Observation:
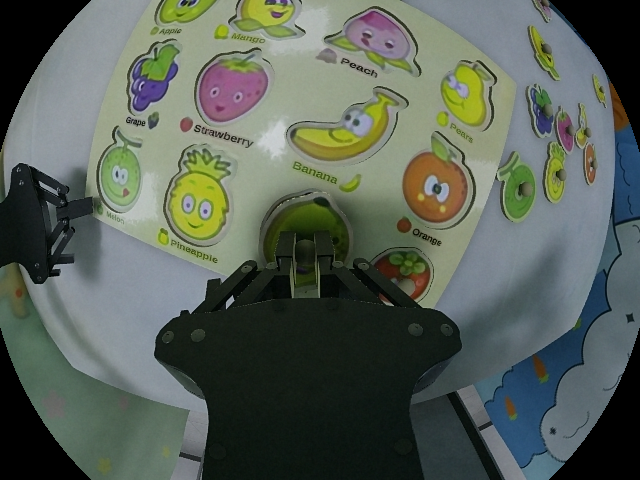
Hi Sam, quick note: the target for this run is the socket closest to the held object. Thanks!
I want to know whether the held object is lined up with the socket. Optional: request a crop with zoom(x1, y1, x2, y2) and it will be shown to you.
zoom(180, 140, 360, 320)
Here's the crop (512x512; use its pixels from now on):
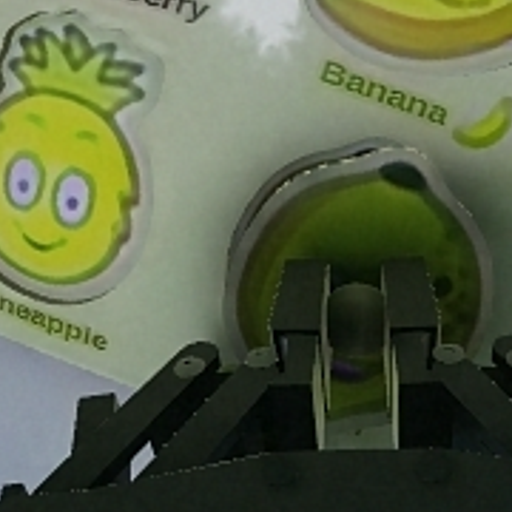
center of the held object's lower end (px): (358, 297)
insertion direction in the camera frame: [-0.06, -0.30, 0.95]
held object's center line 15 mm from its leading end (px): (358, 329)
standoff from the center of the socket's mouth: 16.3 mm
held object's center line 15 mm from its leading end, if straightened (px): (358, 327)

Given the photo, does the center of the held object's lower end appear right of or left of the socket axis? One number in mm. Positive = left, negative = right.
-2.9

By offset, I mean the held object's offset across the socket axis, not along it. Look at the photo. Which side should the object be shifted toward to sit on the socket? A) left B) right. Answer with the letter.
A
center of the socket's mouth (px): (344, 275)
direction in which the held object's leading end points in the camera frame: [-0.06, -0.33, 0.94]

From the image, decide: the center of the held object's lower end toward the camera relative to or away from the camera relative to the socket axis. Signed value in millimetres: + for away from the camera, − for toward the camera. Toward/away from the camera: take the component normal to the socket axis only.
-0.7
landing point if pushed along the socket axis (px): (358, 272)
